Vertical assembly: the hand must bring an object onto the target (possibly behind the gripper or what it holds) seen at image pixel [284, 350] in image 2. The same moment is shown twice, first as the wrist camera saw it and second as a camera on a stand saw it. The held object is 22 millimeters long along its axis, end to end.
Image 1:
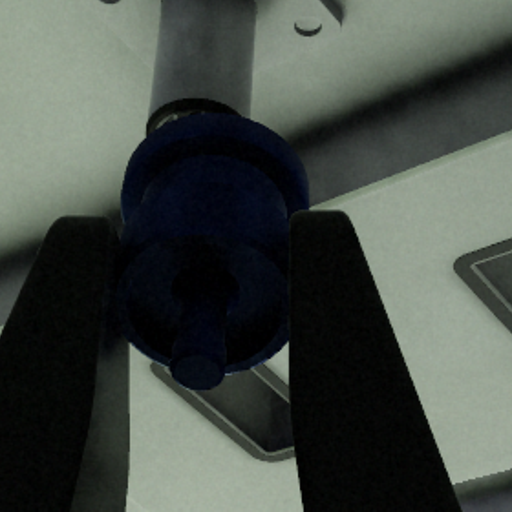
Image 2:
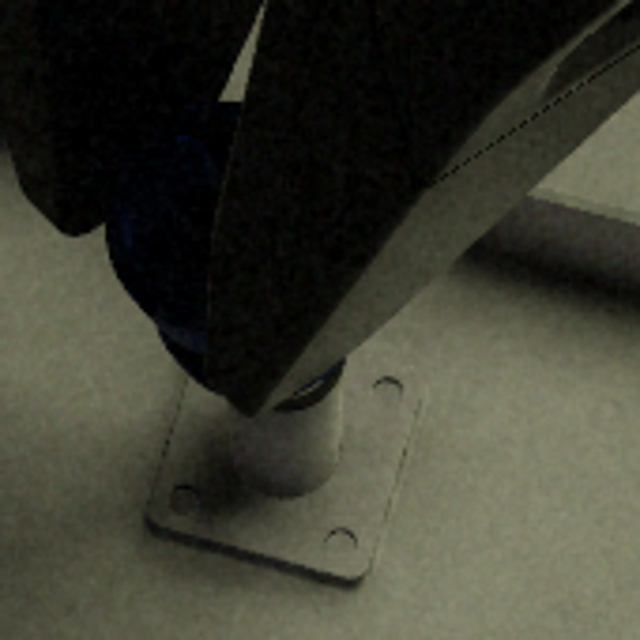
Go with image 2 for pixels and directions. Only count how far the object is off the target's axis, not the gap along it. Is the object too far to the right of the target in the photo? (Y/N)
N
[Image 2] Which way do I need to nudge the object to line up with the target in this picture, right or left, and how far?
Right, 1.2 mm
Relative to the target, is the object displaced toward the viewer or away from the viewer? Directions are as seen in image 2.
Away from the viewer
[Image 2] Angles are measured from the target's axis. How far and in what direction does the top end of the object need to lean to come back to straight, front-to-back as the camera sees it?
10° away from the camera
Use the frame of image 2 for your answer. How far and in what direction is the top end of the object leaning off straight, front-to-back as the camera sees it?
10° toward the camera
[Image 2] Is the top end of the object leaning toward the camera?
Yes
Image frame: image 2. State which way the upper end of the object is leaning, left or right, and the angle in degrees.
Left, 12 degrees
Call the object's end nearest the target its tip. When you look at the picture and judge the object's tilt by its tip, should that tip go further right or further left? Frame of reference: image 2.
The tip should go further left.
